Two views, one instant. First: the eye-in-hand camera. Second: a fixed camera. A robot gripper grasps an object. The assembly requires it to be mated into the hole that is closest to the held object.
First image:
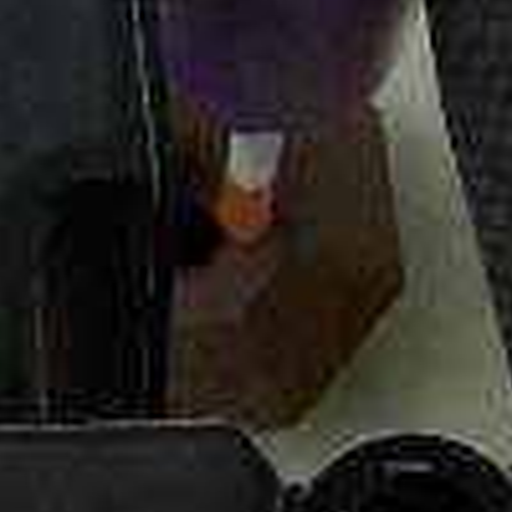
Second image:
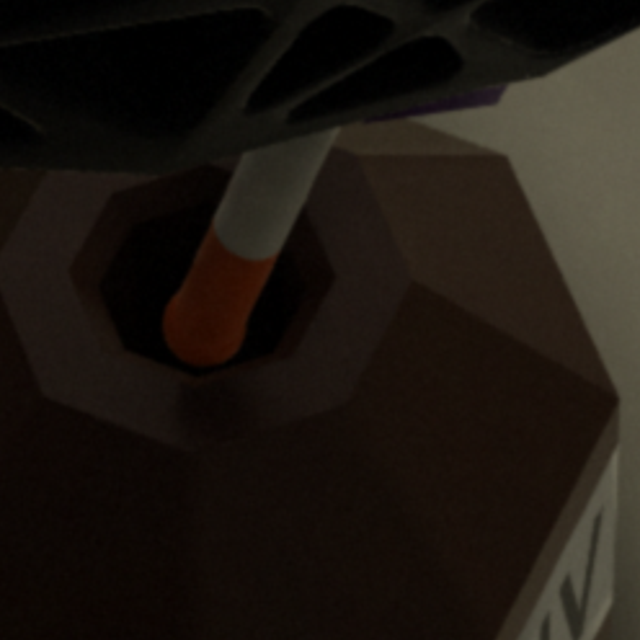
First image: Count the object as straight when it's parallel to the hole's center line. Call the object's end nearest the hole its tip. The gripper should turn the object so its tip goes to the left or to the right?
So the tip goes to the right.

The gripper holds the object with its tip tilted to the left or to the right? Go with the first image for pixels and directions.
The tip is tilted to the left.

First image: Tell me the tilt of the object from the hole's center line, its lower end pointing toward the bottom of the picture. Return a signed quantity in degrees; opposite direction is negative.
16.1

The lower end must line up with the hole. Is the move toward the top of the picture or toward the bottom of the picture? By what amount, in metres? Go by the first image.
0.0018 m up

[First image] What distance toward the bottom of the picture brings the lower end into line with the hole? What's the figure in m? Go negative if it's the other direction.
-0.0018
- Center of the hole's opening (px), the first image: (175, 208)
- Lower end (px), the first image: (242, 223)
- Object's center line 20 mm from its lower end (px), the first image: (258, 124)
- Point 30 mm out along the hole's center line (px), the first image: (164, 152)
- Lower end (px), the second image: (193, 347)
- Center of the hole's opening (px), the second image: (201, 274)
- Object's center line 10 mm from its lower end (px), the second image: (240, 249)
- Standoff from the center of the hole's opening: 0.0025 m
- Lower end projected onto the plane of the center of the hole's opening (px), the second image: (195, 370)
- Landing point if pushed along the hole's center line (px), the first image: (241, 227)

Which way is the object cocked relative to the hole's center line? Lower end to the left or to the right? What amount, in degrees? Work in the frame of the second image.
16.5° left
